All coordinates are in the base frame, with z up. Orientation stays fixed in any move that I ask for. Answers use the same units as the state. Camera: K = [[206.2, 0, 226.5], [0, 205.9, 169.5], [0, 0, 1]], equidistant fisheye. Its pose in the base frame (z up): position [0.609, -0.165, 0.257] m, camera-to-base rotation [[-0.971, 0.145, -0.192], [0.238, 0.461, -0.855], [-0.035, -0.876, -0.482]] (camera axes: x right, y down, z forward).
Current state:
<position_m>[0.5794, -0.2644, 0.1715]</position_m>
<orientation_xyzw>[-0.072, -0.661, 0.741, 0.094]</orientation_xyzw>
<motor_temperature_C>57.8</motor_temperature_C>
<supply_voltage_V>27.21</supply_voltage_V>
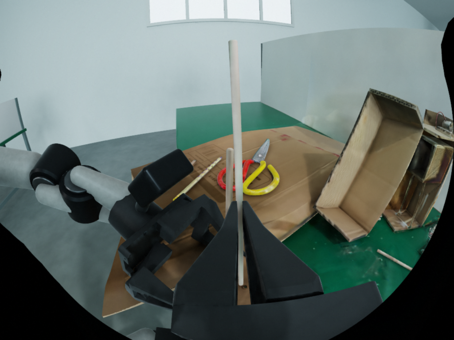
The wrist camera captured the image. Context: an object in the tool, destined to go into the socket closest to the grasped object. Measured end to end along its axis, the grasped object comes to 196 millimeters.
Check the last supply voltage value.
27.21 V
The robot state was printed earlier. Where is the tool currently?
[0.5794, -0.2644, 0.1715]
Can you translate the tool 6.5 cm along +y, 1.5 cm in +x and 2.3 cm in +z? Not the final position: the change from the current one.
[0.0150, 0.0650, 0.0230]
